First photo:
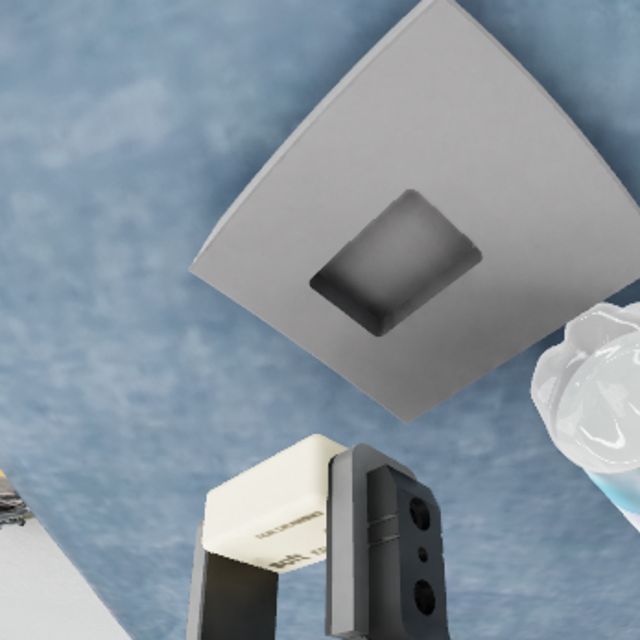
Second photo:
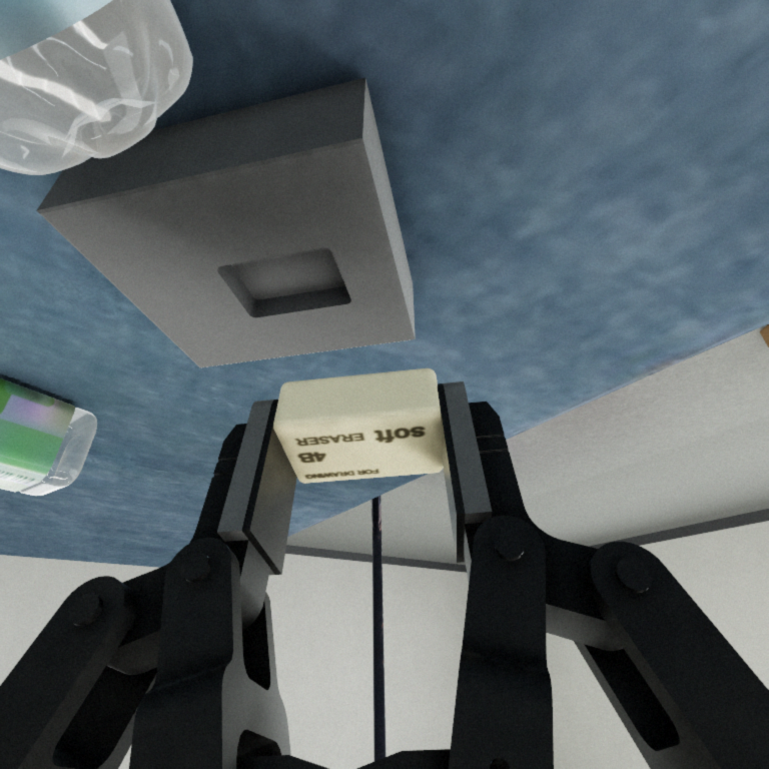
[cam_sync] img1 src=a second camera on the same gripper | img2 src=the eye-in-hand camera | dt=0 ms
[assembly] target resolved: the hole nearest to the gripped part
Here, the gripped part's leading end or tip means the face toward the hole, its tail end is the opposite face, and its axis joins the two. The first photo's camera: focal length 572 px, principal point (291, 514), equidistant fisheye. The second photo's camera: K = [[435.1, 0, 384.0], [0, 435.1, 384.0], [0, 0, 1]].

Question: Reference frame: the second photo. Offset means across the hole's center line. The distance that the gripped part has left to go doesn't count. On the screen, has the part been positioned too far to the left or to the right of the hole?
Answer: It has been positioned too far to the right.
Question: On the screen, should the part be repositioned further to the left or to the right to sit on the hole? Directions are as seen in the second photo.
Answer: It should be repositioned further to the left.
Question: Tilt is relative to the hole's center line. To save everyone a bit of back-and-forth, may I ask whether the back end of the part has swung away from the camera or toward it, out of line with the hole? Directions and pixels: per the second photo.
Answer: Toward
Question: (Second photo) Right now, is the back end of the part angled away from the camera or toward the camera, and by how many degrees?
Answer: Toward the camera, 13 degrees
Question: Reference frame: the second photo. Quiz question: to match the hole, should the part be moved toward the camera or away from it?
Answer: Away from it
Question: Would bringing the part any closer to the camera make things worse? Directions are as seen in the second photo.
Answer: Yes
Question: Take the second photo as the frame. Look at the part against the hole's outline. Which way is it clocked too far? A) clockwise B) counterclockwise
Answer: A
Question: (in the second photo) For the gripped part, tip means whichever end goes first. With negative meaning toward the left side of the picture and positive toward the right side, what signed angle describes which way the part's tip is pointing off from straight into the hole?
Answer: +2°
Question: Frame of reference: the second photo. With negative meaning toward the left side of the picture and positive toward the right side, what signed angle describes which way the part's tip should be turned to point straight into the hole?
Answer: -2°
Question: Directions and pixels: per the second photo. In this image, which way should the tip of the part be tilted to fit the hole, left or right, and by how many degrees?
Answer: Left, 2 degrees
